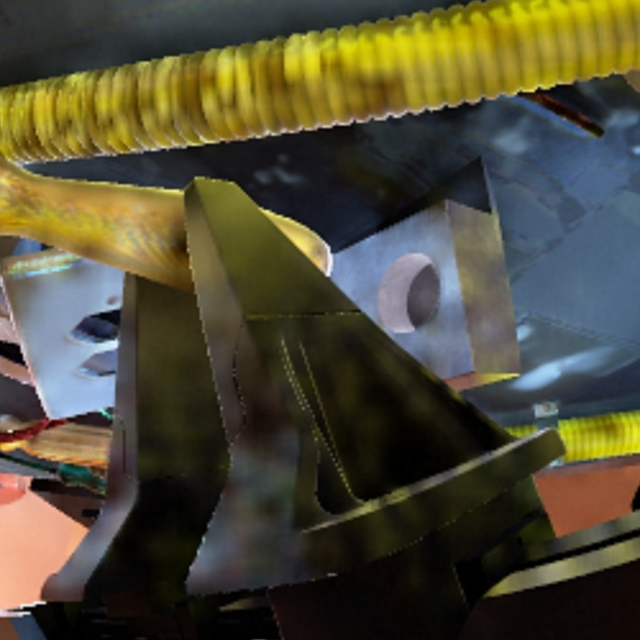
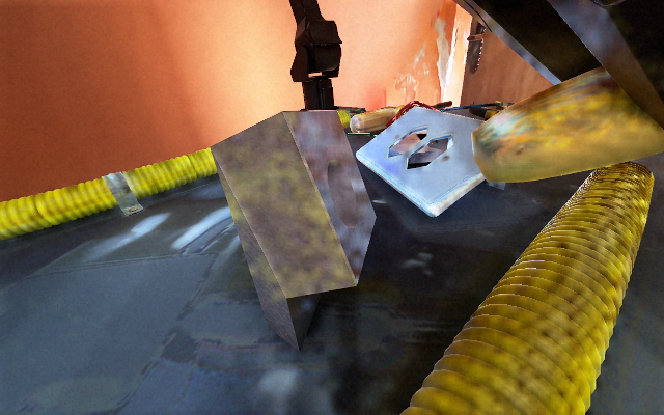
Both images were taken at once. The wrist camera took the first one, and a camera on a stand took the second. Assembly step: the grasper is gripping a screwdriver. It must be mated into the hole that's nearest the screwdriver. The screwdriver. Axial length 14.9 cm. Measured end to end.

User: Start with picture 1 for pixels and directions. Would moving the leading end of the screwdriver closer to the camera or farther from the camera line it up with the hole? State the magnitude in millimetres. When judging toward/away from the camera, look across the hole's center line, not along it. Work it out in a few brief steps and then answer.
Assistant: Picture 1: leading end at x=317, y=267, hole at x=407, y=293
Picture 2: leading end at x=473, y=158, hole at x=343, y=193
Let g be the gap along the axis, d the offset away from picture 1's camera, and s the offset downward in picture 1
s ≈ -2.2 mm
In picture 1 it looks 21.5 mm out along the axis: 0.67 g + 0.75 d + 0.01 s = 21.5
In picture 2 it looks 32.8 mm out along the axis: 0.95 g + 0.3 d + 0.07 s = 32.8
Solving: g = 35.7 mm, d = -3.2 mm
Answer: 3.2 mm farther
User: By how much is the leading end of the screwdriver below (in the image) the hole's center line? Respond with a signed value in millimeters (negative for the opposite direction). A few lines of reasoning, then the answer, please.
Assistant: Leading end at x=317, y=267, hole at x=407, y=293
Gap along the axis ≈ 35.4 mm
Pushed straight in, it lands at x=416, y=286
Its miss has a component of 8.2 px up in the image
Scale that way ≈ 3.72 px/mm
Offset = 8.2 / 3.72 = 2.2 mm
Answer: -2.2
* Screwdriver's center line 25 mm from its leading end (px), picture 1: x=227, y=250
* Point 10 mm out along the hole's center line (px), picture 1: x=382, y=288
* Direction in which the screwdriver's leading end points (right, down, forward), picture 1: [0.81, 0.22, 0.55]
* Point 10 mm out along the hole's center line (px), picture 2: x=375, y=183
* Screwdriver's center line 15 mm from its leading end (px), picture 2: x=546, y=135
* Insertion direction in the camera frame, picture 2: [-0.89, 0.27, 0.36]
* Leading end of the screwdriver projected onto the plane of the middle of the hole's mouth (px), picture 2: x=342, y=199
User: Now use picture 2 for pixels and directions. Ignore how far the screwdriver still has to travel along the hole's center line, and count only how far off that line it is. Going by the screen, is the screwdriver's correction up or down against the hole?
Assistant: The correction is up on the screen.
